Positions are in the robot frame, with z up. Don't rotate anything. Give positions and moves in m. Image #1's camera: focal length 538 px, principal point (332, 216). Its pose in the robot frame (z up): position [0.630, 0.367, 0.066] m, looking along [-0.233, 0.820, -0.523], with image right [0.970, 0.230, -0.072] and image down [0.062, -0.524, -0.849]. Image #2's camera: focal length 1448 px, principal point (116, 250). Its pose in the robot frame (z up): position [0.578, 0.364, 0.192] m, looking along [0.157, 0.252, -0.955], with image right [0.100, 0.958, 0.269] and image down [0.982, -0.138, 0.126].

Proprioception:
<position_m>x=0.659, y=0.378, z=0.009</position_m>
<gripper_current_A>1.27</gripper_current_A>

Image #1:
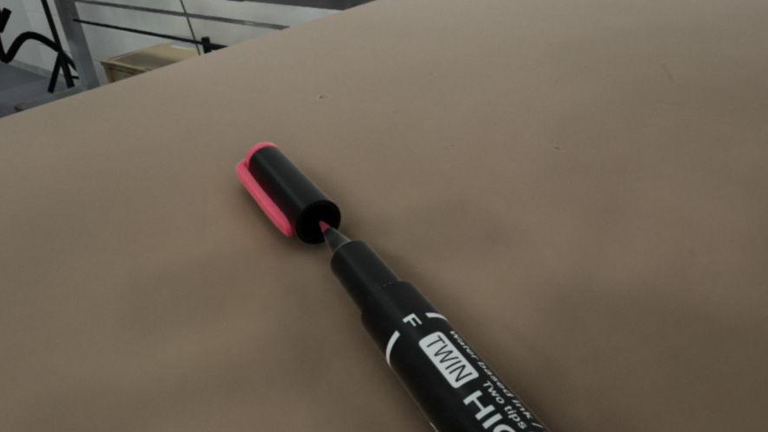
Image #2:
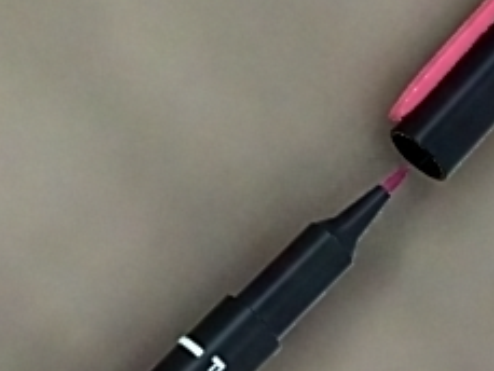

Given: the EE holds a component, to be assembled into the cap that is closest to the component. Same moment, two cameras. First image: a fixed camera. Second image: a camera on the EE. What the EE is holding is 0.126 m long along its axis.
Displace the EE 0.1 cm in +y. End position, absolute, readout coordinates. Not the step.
x=0.659, y=0.379, z=0.009

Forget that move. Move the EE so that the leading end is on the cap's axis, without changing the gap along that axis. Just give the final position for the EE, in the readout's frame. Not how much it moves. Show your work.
Now at x=0.659, y=0.378, z=0.009
Move by x=0.000, y=0.000, z=-0.002
x: 0.659 + 0.000 = 0.659
y: 0.378 + 0.000 = 0.378
z: 0.009 - 0.002 = 0.007
=> x=0.659, y=0.378, z=0.007

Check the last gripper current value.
1.27 A
